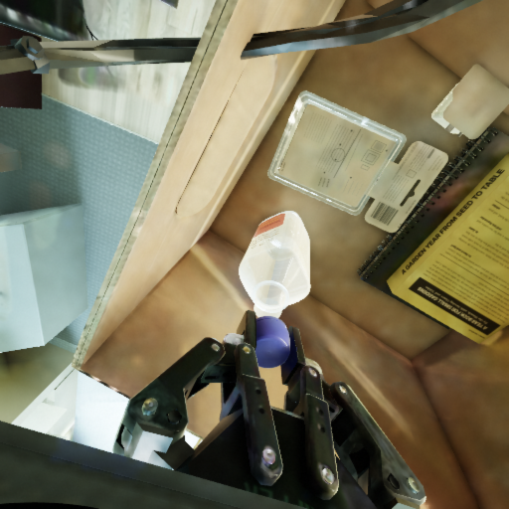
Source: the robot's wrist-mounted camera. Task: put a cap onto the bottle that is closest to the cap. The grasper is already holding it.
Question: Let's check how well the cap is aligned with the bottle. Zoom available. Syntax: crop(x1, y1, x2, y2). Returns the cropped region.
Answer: crop(210, 270, 310, 370)
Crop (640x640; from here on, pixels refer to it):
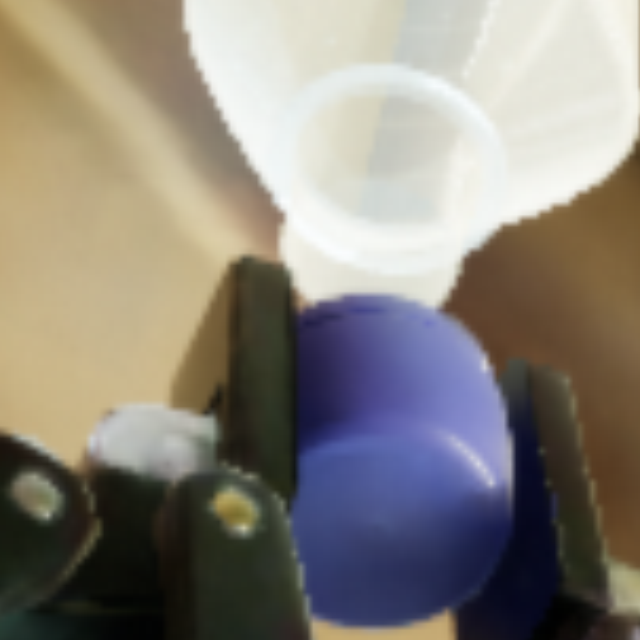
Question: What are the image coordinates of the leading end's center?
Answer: (367, 394)
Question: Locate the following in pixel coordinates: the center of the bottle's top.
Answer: (369, 254)
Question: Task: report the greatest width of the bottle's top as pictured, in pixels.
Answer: 181
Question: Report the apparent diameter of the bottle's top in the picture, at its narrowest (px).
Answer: 144
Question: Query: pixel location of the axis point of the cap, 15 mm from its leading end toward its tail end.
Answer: (372, 487)
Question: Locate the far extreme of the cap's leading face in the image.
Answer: (348, 495)
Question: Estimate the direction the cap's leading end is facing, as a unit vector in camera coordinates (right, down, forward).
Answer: [0.01, -0.39, 0.92]
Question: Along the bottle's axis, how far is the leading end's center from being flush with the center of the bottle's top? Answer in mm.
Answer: 26.6 mm
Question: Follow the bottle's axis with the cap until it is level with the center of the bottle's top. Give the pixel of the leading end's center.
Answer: (394, 253)
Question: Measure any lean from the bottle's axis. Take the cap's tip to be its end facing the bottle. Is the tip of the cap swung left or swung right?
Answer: It's swung left.
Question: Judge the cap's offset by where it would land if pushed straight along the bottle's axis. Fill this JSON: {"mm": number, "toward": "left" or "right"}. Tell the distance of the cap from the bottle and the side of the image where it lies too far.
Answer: {"mm": 3.1, "toward": "right"}
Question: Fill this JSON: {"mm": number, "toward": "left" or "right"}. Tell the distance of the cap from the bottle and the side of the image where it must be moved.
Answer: {"mm": 3.1, "toward": "left"}
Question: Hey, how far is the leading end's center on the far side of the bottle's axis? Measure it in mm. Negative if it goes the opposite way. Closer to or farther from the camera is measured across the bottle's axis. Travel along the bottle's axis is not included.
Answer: -1.1
